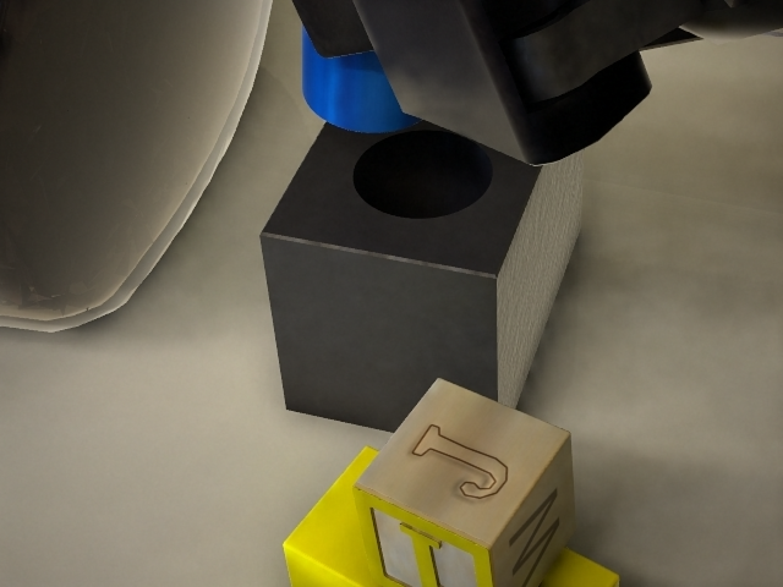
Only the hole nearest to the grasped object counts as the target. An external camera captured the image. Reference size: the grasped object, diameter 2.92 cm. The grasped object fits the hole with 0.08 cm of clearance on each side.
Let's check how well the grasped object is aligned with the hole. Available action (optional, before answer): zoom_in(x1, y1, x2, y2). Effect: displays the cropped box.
zoom_in(160, 0, 550, 390)
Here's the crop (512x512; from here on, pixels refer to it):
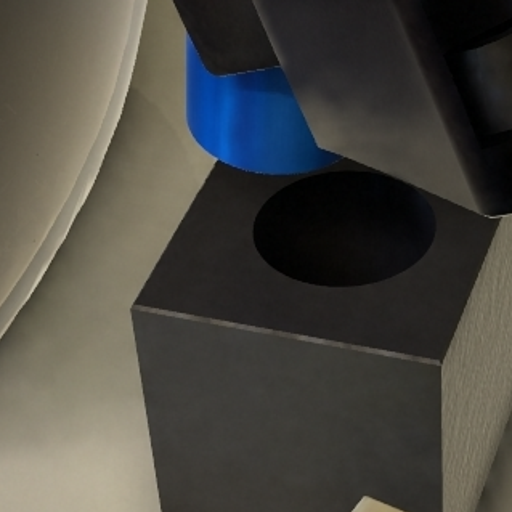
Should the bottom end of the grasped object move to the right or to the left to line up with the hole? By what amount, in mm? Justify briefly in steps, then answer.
Leading end at [276, 118], hole at [344, 227]
Gap along the axis ≈ 21.2 mm
Pushed straight in, it lands at [284, 220]
Its miss has a component of 59.3 px to the left
Scale that way ≈ 5.92 px/mm
Offset = 59.3 / 5.92 = 10.0 mm
=> Right, 10.0 mm
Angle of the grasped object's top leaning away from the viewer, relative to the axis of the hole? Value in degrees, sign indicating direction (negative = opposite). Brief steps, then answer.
If it were straight, the grasped object would be seen about 54° from end-on
It's seen about 52° from end-on
Its top leans 54 - 52 = 2° toward the viewer, so its leading end points away from the viewer
=> -2
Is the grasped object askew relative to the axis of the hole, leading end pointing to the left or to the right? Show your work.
Leading end at [276, 118]
10 mm back along its center line: [278, 69]
If it were straight, that would be at [272, 67]
The difference has a component of 6.2 px to the right
At about 6.3 px/mm, that's 6.2 / 6.3 = 1.0 mm
Its top leans asin(1.0 / 10) = 6° that way, so its leading end points to the left
=> Left
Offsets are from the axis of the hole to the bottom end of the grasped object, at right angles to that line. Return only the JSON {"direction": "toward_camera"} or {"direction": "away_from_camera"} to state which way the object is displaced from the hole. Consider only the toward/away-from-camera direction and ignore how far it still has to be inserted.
{"direction": "away_from_camera"}
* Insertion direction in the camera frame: [0.05, 0.72, 0.69]
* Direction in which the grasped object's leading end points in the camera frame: [-0.04, 0.70, 0.72]
